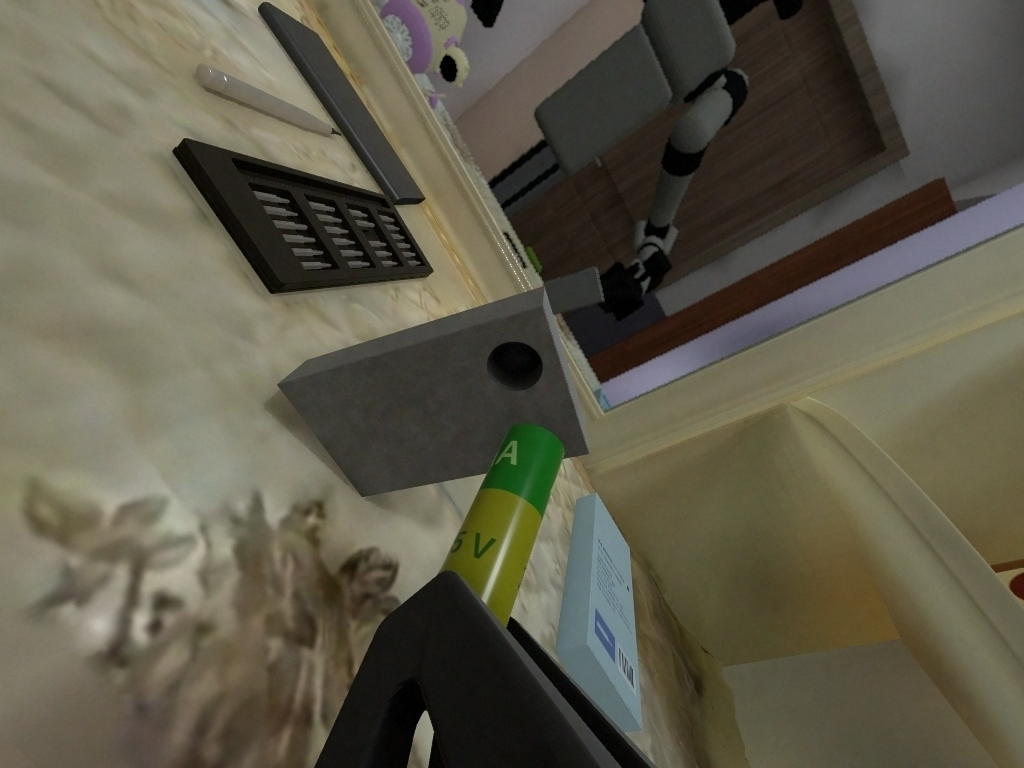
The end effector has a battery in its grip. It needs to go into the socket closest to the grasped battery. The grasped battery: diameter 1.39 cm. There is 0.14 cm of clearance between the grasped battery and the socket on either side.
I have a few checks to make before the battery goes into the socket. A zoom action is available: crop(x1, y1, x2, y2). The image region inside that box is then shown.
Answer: crop(300, 280, 740, 720)
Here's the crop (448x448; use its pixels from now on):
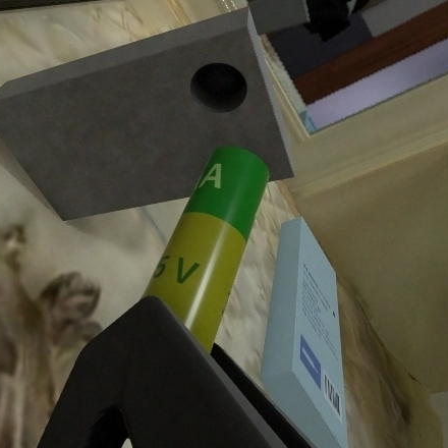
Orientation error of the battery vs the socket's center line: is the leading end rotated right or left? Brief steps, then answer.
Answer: Leading end at x=241, y=162
50 mm back along its center line: x=130, y=432
If it were straight, that would be at x=225, y=441
The difference has a component of 97.5 px left
At about 7.82 px/mm, that's 97.5 / 7.82 = 12.5 mm
Its tail end leans asin(12.5 / 50) = 14° that way, so its leading end points right
So: Right
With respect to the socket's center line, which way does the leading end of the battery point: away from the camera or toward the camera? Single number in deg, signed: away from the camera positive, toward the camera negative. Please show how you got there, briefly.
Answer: If it were straight, the battery would be seen about 40° from end-on
It's seen about 54° from end-on
Its tail end leans 54 - 40 = 14° away from the camera, so its leading end points toward the camera
So: -14
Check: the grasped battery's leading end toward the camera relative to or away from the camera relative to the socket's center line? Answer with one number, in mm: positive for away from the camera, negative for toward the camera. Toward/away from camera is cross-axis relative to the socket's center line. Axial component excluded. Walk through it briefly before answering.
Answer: Leading end at x=241, y=162, socket at x=218, y=88
Gap along the axis ≈ 29.8 mm
Pushed straight in, it lands at x=244, y=97
Its miss has a component of 5.7 px away from the camera
Scale that way ≈ 2.96 px/mm
Offset = 5.7 / 2.96 = 1.9 mm
So: +1.9
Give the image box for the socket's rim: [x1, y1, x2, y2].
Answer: [189, 62, 247, 113]
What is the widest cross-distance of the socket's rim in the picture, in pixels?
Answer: 58
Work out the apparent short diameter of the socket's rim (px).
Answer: 50
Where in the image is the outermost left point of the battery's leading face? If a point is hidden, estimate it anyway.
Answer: x=212, y=153
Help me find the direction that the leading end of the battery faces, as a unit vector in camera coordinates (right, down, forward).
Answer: [0.36, -0.66, 0.67]
